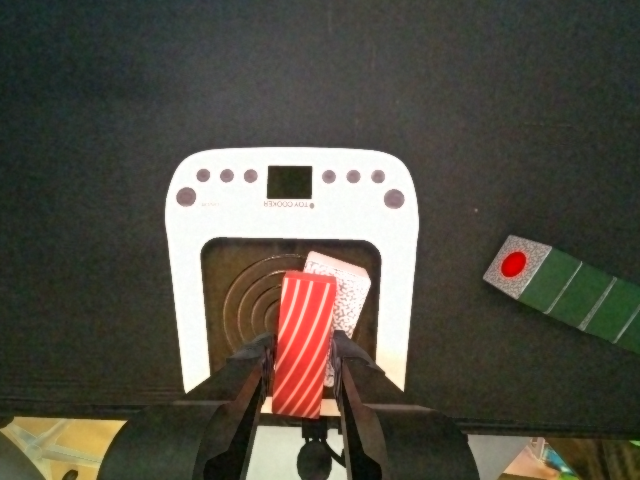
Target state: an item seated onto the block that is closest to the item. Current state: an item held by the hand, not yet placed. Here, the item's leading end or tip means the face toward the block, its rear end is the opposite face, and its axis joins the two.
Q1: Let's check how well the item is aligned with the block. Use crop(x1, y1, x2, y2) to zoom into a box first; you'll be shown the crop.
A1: crop(210, 200, 450, 440)
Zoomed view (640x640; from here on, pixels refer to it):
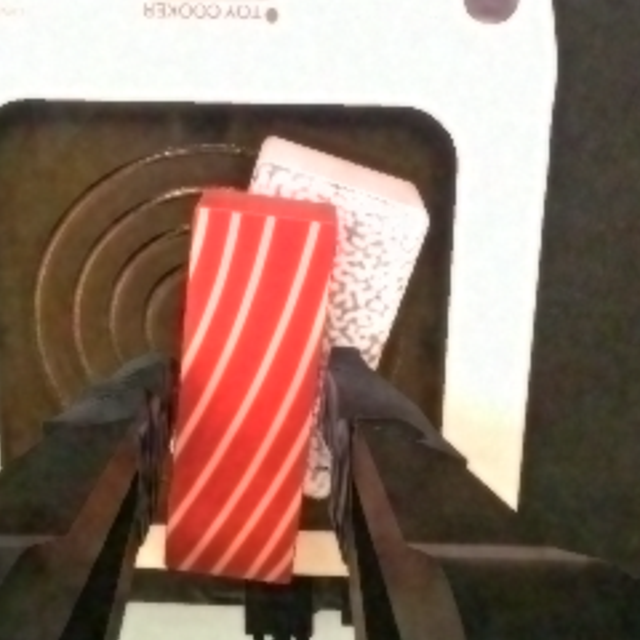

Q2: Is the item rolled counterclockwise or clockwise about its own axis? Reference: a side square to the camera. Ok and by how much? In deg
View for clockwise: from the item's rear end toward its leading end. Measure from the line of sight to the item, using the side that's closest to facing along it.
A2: counterclockwise, 3°

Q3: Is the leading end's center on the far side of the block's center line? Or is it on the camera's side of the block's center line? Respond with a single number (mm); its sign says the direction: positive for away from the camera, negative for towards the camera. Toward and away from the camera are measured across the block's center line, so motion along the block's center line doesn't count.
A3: 2.5

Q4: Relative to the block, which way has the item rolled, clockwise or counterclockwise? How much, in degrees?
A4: counterclockwise, 11°

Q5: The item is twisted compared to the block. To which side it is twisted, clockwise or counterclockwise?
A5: Counterclockwise

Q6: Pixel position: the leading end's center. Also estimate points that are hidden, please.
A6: (251, 374)

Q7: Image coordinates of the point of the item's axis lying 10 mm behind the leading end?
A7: (245, 406)

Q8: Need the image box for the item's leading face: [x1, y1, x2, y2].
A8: [173, 186, 338, 542]

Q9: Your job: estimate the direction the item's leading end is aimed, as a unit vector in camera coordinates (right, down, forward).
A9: [0.04, -0.20, 0.98]

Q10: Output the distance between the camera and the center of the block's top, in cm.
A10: 15.5 cm

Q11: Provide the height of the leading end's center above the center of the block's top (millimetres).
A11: 10.7 mm

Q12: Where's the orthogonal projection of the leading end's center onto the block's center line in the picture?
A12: (291, 368)

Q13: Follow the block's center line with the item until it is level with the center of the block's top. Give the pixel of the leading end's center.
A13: (256, 345)
